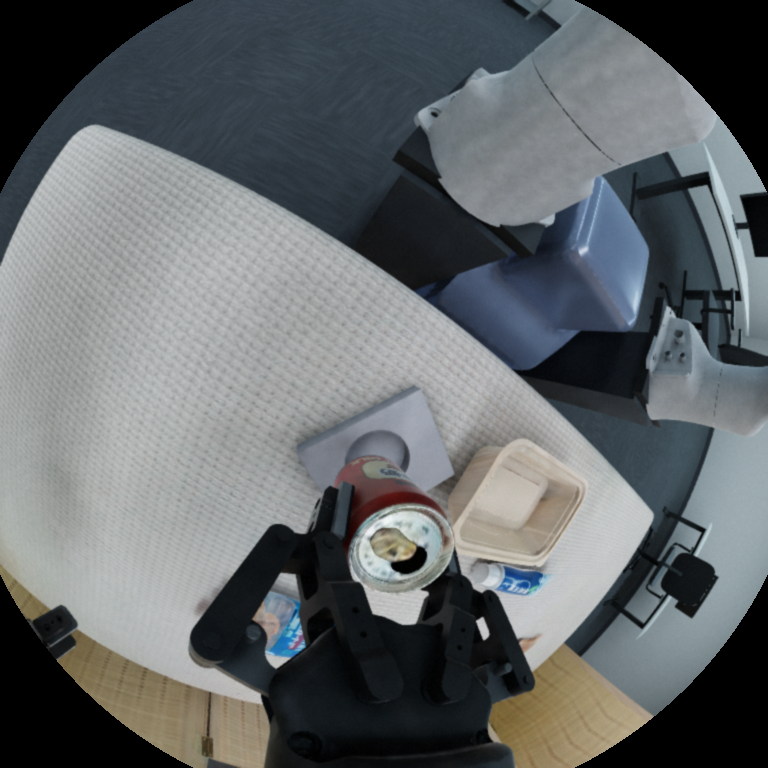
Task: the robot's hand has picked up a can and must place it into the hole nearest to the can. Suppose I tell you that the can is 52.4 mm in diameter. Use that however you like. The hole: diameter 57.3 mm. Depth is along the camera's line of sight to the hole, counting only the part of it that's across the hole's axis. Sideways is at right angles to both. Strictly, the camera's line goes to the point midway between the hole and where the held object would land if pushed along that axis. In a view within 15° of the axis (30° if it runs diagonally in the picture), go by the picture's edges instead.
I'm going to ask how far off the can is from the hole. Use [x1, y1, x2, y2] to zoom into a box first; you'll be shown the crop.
[220, 380, 480, 640]
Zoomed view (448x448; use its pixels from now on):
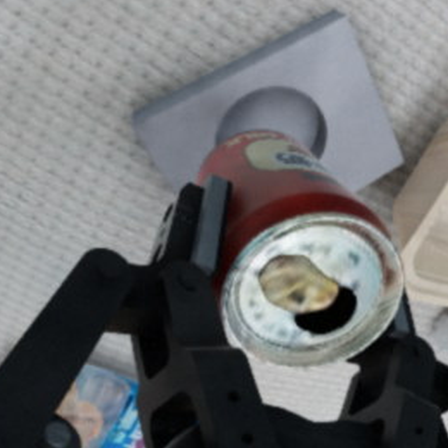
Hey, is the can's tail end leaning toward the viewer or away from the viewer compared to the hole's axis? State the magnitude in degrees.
10° toward
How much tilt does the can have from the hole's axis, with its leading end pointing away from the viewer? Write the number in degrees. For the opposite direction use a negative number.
10
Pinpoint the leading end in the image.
(258, 190)
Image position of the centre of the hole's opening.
(272, 141)
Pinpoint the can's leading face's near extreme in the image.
(227, 137)
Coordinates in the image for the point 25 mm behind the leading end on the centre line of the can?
(270, 212)
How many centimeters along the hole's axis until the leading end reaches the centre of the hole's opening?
4.39 cm
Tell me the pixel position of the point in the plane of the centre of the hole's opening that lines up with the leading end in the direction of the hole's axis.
(237, 147)
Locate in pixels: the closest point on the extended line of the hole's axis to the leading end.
(299, 181)
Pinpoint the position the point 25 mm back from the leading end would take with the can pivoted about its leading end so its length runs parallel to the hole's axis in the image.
(274, 221)
